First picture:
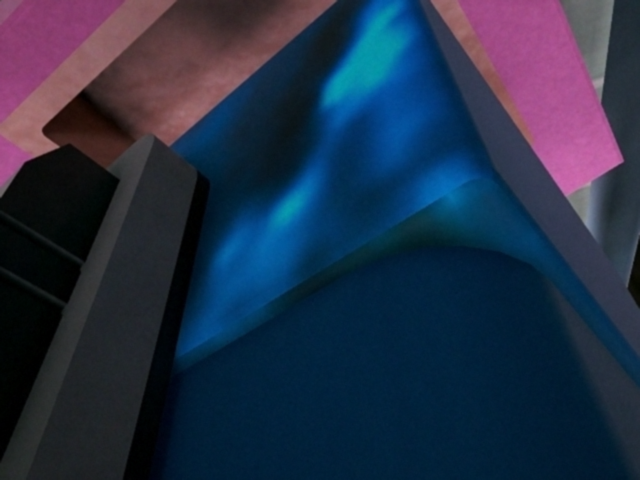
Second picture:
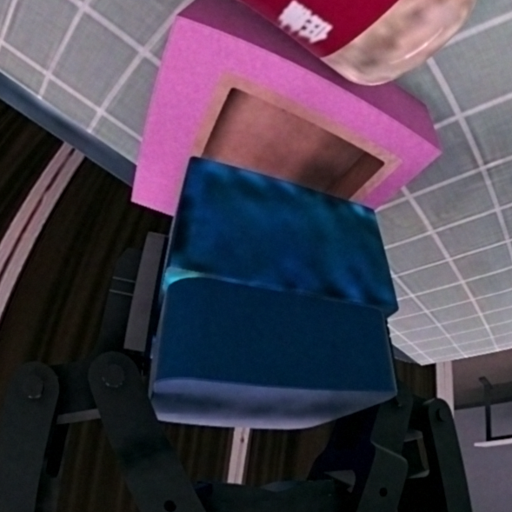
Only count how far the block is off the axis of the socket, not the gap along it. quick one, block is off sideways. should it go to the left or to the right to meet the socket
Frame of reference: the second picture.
to the right

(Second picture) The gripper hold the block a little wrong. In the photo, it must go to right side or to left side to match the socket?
Right side

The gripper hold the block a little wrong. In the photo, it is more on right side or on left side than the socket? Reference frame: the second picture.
Left side

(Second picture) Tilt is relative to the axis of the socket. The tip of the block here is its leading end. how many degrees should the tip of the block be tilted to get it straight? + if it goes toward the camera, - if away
+4°

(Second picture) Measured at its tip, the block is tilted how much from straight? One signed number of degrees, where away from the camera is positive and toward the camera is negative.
+4°

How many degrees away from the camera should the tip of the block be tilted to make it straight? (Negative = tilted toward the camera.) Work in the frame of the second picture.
-4°

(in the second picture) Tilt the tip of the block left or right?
Right

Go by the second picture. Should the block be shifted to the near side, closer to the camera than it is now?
Yes

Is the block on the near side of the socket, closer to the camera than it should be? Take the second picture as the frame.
No

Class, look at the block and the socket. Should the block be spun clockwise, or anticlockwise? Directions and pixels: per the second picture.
clockwise

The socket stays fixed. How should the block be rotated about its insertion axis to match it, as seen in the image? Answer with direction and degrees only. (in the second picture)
clockwise 3 degrees

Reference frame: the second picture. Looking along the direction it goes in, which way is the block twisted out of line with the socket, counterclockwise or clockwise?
It's twisted 3° counterclockwise out of line.
